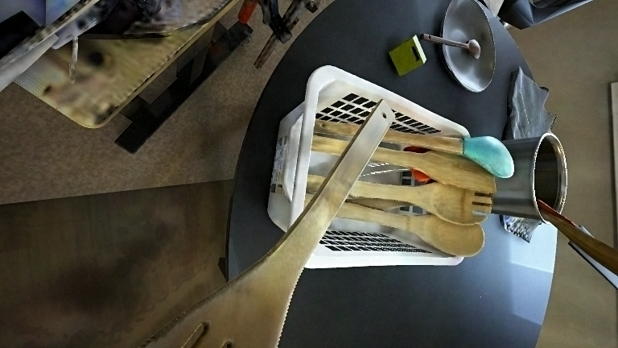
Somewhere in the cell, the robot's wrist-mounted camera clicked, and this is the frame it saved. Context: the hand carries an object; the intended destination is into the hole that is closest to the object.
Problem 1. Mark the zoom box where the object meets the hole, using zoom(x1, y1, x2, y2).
zoom(350, 20, 480, 150)
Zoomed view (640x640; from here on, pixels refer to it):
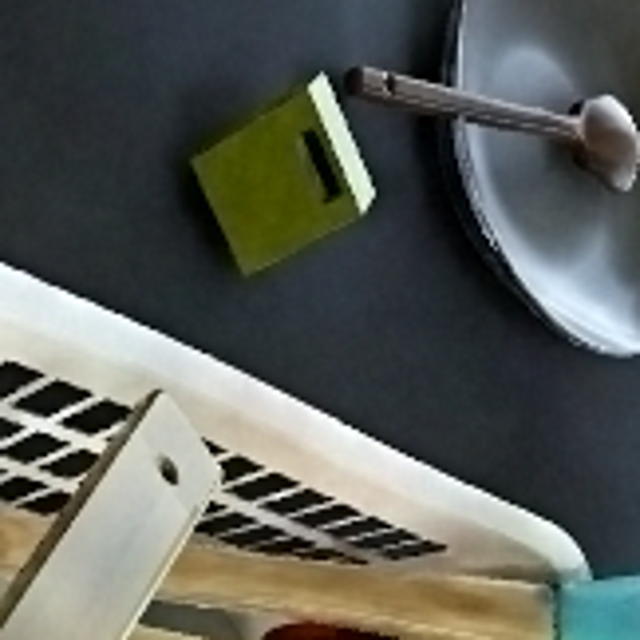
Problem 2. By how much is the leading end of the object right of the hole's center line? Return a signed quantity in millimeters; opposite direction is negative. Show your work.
Leading end at (184, 436), hole at (318, 167)
Gap along the axis ≈ 223.8 mm
Pushed straight in, it lands at (341, 189)
Its miss has a component of 28.5 px right
Scale that way ≈ 3.14 px/mm
Offset = 28.5 / 3.14 = 9.1 mm
So: 9.1
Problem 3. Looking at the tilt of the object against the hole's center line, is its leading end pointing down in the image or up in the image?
up
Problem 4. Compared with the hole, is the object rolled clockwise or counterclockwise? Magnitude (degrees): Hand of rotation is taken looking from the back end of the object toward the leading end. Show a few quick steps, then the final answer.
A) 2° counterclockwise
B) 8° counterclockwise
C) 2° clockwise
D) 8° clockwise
Across its leading end, its midline runs from (152, 391) to (215, 480)
Matched to the hole, that would run from (159, 387) to (209, 483)
So it's rolled about 8° counterclockwise
So: B
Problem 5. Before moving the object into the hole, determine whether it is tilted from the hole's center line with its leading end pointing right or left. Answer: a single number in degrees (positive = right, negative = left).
3
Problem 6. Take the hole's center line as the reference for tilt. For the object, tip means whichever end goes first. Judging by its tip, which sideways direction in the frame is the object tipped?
Right
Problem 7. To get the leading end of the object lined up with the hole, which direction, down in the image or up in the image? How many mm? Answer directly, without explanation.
6.0 mm up
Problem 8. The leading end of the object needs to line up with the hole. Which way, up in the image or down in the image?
up
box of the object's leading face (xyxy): [146, 388, 222, 482]
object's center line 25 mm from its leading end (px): (145, 491)
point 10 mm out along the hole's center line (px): (313, 173)
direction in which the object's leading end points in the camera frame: [0.50, -0.59, 0.63]
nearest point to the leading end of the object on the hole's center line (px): (145, 400)
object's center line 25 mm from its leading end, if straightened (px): (153, 484)
